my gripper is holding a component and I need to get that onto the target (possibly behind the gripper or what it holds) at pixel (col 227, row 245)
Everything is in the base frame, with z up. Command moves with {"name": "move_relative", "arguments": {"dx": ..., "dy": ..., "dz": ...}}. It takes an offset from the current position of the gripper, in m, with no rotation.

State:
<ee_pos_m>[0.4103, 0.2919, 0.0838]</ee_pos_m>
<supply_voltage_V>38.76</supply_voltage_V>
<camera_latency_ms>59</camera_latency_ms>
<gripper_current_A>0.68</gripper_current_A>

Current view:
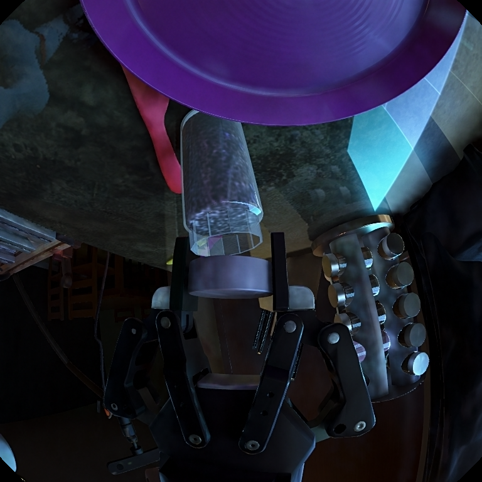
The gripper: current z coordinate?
0.0838
